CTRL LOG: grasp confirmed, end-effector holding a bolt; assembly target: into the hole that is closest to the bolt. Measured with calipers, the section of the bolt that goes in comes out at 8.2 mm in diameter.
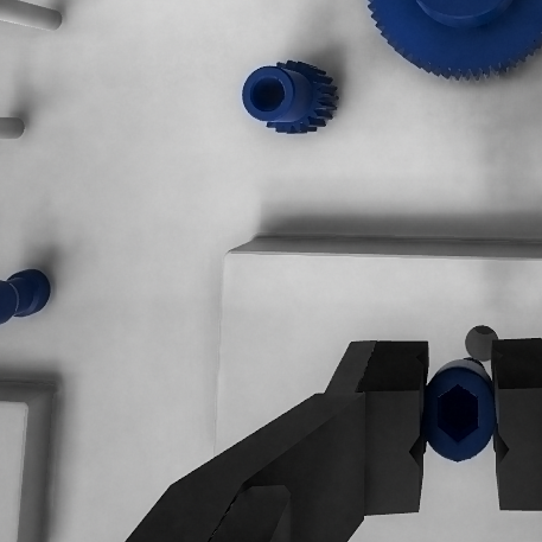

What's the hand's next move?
Swing the bolt's back end 21° farther from the camera, pivoting on its leading end. Move the bolt 2.1 mm right. Then slide it straight in.
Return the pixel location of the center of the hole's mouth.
(482, 343)
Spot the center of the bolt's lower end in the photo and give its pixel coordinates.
(469, 378)
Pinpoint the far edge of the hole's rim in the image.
(480, 361)
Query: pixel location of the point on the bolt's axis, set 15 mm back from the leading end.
(464, 393)
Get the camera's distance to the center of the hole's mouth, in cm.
12.6 cm
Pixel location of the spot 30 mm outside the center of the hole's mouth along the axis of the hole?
(473, 425)
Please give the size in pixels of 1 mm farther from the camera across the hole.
3.9
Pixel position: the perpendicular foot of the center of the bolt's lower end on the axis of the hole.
(478, 380)
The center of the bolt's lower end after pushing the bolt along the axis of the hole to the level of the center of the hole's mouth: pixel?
(474, 341)
